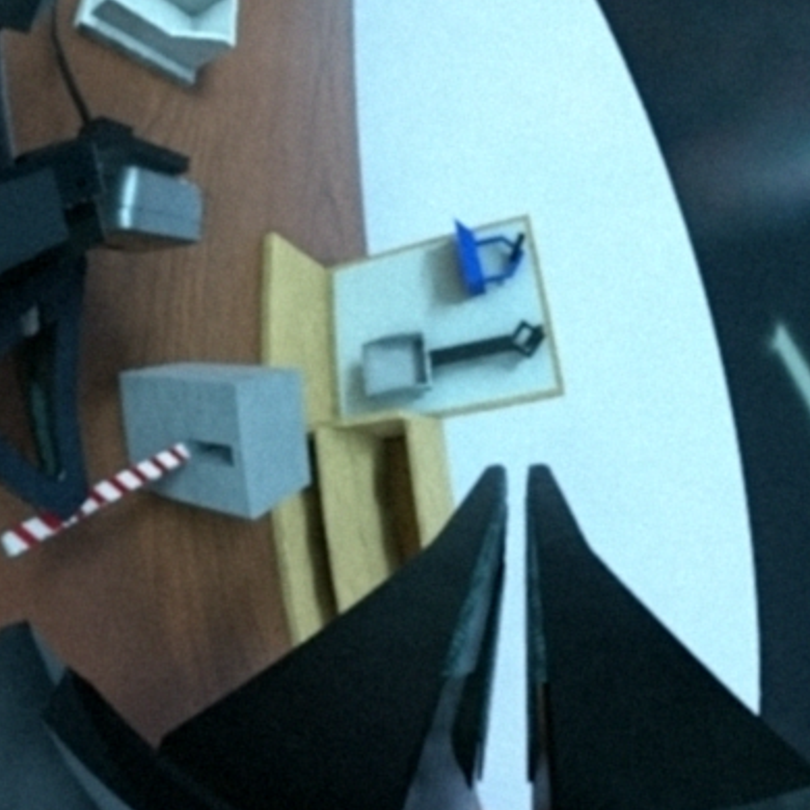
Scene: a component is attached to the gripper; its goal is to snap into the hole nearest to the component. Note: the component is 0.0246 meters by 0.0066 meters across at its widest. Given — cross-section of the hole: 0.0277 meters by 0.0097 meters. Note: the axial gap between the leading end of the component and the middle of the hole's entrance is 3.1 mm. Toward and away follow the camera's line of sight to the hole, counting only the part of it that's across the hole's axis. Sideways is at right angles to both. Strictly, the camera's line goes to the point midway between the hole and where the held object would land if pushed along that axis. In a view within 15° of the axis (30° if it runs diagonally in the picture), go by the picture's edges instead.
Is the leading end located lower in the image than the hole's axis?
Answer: no
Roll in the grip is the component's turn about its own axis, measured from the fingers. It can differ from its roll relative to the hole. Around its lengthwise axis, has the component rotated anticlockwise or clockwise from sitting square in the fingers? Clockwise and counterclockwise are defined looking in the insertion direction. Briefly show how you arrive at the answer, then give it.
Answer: Across its leading end, its midline runs from x=180, y=447 to x=187, y=460
Square in the fingers, that would run from x=182, y=446 to x=185, y=460
So it's rolled about 28° anticlockwise
So: anticlockwise
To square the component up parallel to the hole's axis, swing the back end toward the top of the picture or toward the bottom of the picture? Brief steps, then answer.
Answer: Leading end at x=183, y=453
50 mm back along its center line: x=100, y=497
If it were straight, that would be at x=97, y=485
The difference has a component of 12.7 px toward the bottom of the picture
At about 2.73 px/mm, that's 12.7 / 2.73 = 4.7 mm
Its back end leans asin(4.7 / 50) = 5° that way, so its leading end points toward the top of the picture
So: up
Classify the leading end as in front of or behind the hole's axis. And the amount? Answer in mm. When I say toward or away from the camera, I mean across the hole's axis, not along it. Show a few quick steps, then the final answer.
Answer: Leading end at x=183, y=453, hole at x=209, y=452
Gap along the axis ≈ 3.1 mm
Pushed straight in, it lands at x=188, y=451
Its miss has a component of 19.6 px away from the viewer
Scale that way ≈ 1.42 px/mm
Offset = 19.6 / 1.42 = 13.8 mm
So: 13.8 mm behind
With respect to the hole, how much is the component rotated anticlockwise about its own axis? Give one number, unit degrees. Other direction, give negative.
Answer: 29
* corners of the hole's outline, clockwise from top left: x=187, y=438, x=231, y=445, x=234, y=468, x=190, y=459
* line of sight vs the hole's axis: 47 degrees
